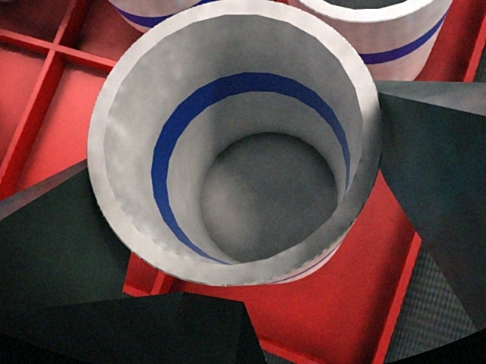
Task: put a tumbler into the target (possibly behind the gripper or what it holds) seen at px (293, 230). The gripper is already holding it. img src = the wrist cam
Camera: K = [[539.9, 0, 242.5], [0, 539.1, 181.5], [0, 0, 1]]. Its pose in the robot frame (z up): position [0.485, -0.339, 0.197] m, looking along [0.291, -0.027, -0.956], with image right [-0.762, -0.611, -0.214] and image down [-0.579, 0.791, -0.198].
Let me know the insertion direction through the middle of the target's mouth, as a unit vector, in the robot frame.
[0.00, 0.00, -1.00]
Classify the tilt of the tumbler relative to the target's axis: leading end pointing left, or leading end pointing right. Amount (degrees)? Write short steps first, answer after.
Leading end at [272, 206]
50 mm back along its center line: [243, 158]
If it were straight, that would be at [231, 167]
The difference has a component of 11.7 px right
At about 4.88 px/mm, that's 11.7 / 4.88 = 2.4 mm
Its back end leans asin(2.4 / 50) = 3° that way, so its leading end points left
=> left, 3 deg
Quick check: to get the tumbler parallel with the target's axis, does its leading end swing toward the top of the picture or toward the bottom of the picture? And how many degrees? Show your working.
Leading end at [272, 206]
50 mm back along its center line: [243, 158]
If it were straight, that would be at [231, 167]
The difference has a component of 9.1 px toward the top of the picture
At about 4.85 px/mm, that's 9.1 / 4.85 = 1.9 mm
Its back end leans asin(1.9 / 50) = 2° that way, so its leading end points toward the bottom of the picture
=> up, 2 deg
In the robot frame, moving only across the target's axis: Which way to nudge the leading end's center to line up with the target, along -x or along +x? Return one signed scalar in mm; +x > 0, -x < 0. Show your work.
Move right ≈ 2.1 mm, along [-0.78, -0.63, 0.00]
Move toward the bottom of the picture ≈ 3.6 mm, along [-0.63, 0.78, 0.00]
x: 2.1 × -0.78 + 3.6 × -0.63 = -3.9 mm
=> -3.9
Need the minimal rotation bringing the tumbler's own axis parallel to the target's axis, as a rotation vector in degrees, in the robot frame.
[-3, 1, 0]
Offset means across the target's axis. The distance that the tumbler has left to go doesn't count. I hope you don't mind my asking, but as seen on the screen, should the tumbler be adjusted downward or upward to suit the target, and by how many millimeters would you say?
Downward, 3.6 mm
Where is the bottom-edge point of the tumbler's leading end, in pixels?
[273, 284]
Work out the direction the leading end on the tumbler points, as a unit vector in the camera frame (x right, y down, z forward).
[0.17, 0.24, 0.96]
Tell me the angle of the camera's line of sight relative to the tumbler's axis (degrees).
13 deg
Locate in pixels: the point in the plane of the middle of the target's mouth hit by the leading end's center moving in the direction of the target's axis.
[286, 220]
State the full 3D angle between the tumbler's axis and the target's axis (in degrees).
3 deg
